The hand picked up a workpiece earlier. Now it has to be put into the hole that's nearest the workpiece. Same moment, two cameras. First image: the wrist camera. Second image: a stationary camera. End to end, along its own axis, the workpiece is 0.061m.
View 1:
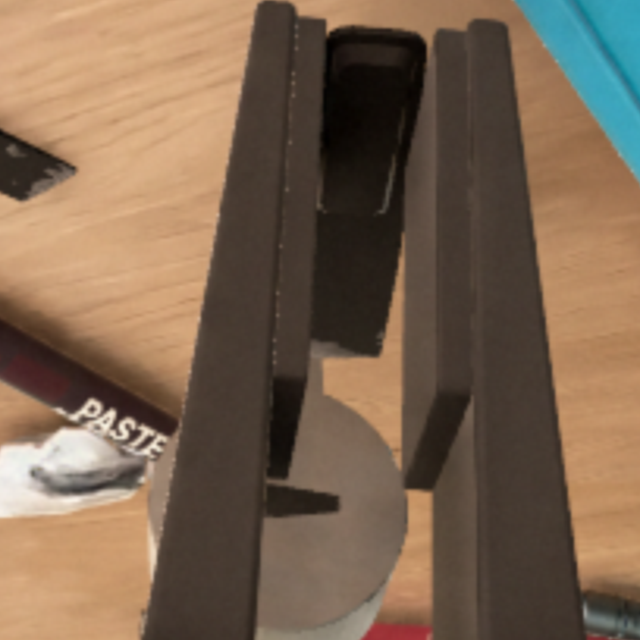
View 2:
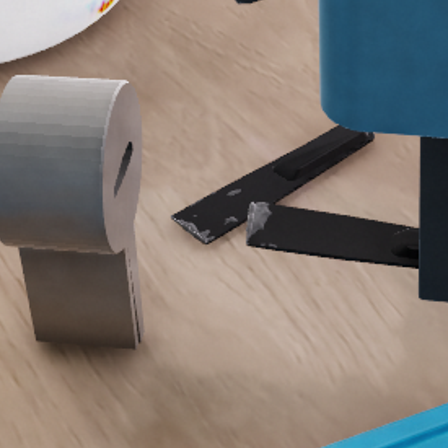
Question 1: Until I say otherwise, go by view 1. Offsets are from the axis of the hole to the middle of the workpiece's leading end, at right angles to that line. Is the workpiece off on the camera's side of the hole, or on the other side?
the other side
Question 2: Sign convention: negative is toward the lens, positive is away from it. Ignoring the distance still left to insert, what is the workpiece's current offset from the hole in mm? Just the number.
10
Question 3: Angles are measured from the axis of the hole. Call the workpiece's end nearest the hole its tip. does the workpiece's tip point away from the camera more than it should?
no
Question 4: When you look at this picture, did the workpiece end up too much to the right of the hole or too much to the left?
right
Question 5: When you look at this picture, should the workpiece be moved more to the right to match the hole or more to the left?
left
